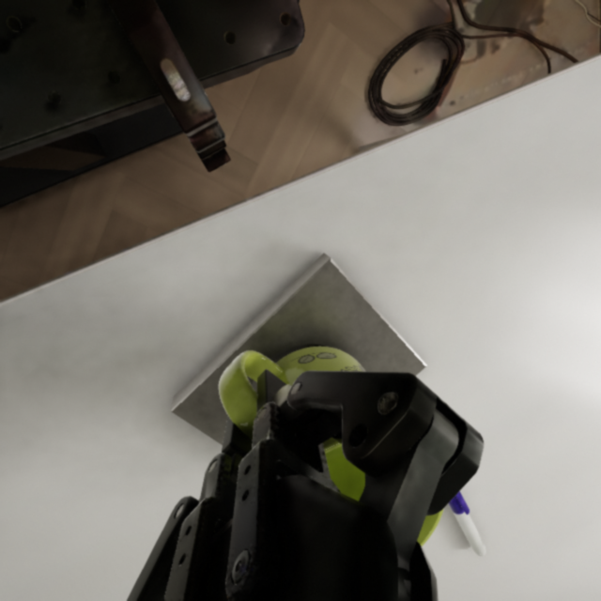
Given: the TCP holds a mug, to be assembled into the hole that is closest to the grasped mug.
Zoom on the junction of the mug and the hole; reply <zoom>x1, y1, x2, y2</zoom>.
<zoom>120, 230, 430, 540</zoom>
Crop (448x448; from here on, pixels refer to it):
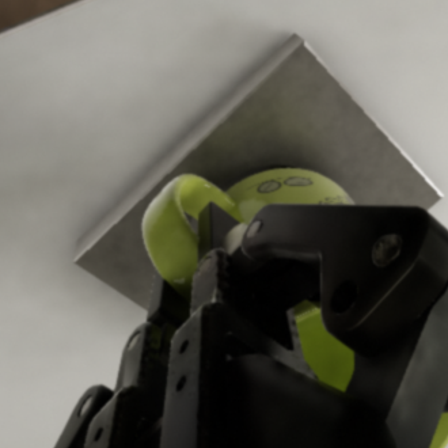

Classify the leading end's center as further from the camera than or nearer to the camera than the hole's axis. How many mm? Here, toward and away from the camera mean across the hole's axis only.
8.7 mm nearer

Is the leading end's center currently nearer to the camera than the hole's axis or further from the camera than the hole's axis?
Nearer

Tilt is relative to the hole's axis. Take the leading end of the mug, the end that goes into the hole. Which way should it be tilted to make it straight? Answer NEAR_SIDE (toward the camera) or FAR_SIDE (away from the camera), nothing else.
NEAR_SIDE

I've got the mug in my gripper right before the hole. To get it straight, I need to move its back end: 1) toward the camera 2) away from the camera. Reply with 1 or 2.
2

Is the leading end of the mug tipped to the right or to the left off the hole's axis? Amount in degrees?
0 degrees

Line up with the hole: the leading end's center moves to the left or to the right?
Left

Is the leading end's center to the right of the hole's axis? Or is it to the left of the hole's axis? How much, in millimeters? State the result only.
4.9 mm right
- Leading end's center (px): [280, 245]
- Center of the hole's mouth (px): [266, 236]
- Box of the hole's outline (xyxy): [187, 164, 340, 300]
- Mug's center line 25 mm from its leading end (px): [292, 276]
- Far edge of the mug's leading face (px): [304, 308]
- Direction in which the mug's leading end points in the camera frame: [-0.18, -0.28, 0.94]
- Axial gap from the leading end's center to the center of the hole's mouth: 22.5 mm
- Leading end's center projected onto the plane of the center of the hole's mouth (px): [270, 220]
